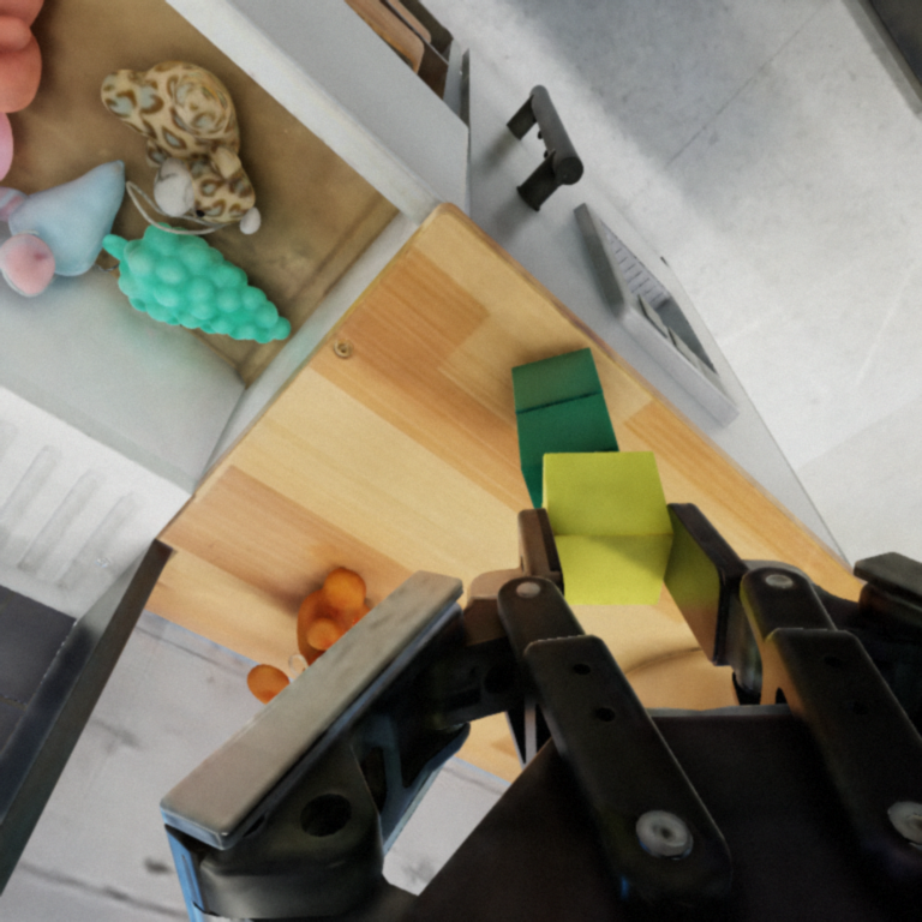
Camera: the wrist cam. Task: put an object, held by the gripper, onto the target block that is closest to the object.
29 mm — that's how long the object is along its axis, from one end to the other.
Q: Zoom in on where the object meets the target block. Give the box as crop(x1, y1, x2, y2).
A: crop(440, 270, 750, 580)
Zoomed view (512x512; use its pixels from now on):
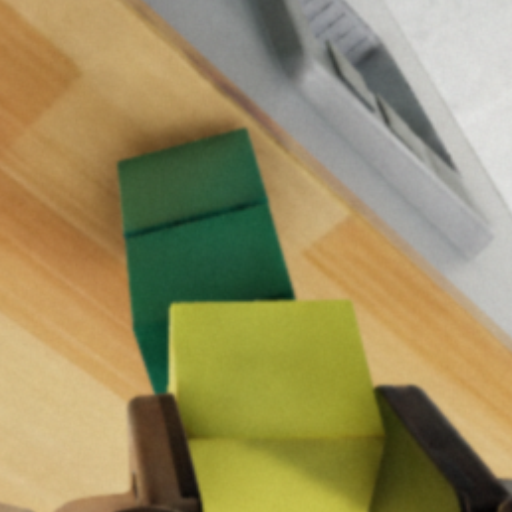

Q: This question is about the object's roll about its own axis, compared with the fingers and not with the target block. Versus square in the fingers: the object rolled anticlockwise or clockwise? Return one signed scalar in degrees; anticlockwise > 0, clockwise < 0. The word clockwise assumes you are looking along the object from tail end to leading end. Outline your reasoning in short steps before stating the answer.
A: Across its leading end, its midline runs from [168, 362] to [341, 359]
Square in the fingers, that would run from [168, 362] to [341, 360]
So it's rolled about 1° anticlockwise
So: +1

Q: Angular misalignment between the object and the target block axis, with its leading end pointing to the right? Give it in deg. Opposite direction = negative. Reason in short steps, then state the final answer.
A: Leading end at [254, 361]
20 mm back along its center line: [267, 452]
If it were straight, that would be at [273, 444]
The difference has a component of 6.9 px to the left
At about 6.47 px/mm, that's 6.9 / 6.47 = 1.1 mm
Its tail end leans asin(1.1 / 20) = 3° that way, so its leading end points to the right
So: +3

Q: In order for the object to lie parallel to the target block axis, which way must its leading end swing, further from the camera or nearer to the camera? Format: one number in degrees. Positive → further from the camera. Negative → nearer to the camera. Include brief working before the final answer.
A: If it were straight, the object would be seen about 42° from end-on
It's seen about 46° from end-on
Its tail end leans 46 - 42 = 4° further from the camera, so its leading end points nearer to the camera
So: +4

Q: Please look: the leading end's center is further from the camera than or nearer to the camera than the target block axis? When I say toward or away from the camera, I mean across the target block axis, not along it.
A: Nearer

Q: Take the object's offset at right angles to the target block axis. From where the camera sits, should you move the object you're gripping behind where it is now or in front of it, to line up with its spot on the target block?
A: Behind

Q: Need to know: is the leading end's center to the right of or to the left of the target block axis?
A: Right

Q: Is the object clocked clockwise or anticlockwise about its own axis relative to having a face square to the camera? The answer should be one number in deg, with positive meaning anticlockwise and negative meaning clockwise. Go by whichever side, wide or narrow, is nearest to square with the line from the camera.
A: -10

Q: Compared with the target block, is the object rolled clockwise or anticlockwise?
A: Clockwise

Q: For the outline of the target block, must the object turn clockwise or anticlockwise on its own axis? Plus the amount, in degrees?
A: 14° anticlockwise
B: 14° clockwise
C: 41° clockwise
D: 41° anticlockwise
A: A
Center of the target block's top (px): [228, 370]
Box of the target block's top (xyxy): [131, 290, 320, 441]
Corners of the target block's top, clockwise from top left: [131, 329], [295, 290], [320, 409], [169, 441]
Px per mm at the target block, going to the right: 5.5
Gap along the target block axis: 9.4 mm
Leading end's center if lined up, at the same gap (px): [235, 405]
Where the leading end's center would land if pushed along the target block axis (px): [246, 327]
